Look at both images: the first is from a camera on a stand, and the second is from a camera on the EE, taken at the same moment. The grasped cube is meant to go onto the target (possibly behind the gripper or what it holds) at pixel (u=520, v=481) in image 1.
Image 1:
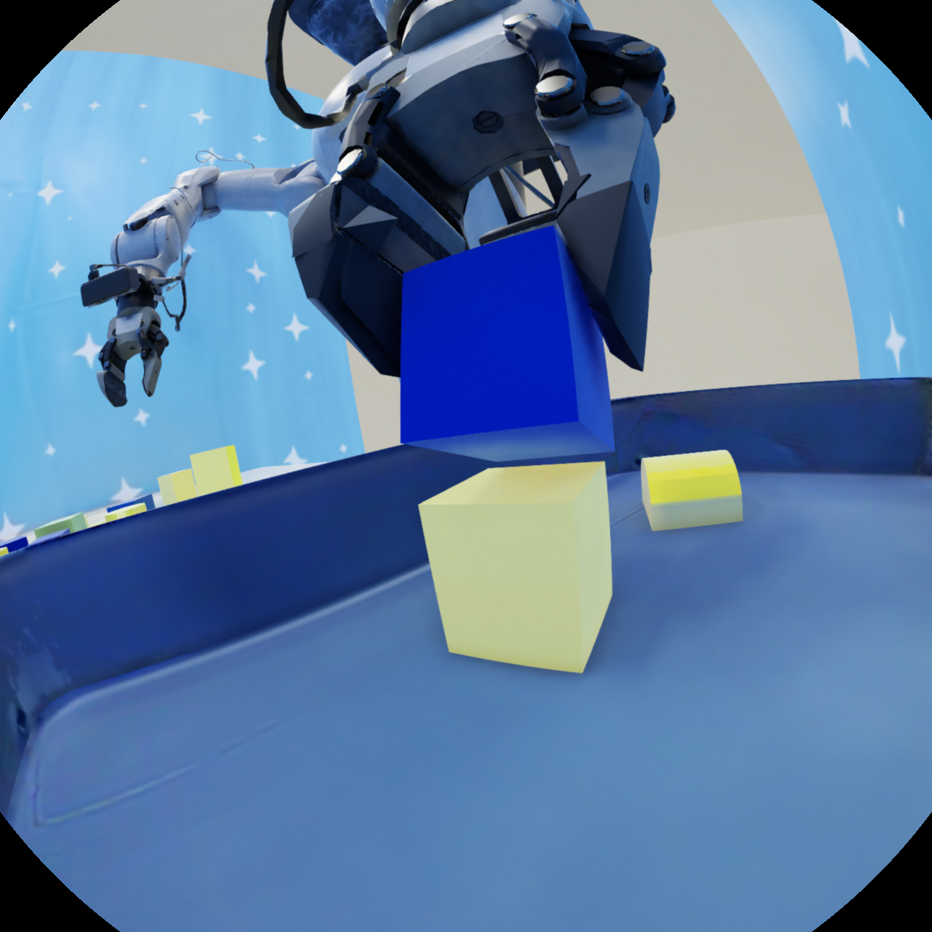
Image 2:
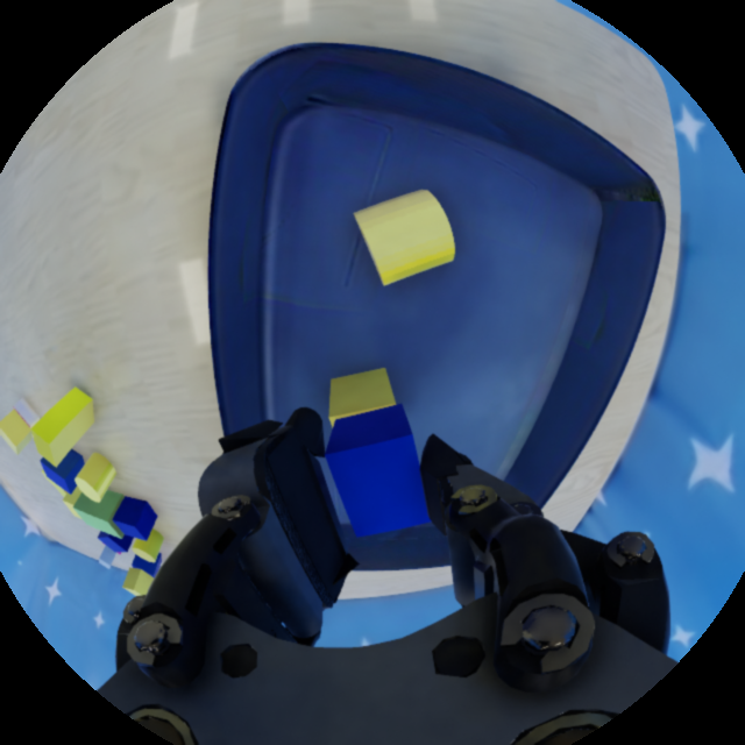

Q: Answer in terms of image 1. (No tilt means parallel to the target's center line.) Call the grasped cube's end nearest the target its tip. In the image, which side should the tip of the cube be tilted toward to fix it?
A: Right

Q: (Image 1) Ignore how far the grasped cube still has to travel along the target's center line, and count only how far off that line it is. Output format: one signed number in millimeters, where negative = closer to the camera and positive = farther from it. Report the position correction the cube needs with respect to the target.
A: 3.7

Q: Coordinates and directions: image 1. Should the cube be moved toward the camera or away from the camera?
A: away from the camera

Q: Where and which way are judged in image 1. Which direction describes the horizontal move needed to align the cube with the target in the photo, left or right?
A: Left

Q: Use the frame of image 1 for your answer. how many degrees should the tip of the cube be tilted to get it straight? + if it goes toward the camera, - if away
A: -16°

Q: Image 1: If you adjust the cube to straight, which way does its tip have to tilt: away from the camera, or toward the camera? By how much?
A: Away from the camera, 16 degrees

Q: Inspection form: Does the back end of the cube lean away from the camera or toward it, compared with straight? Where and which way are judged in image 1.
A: The back end leans 16° away from the camera.
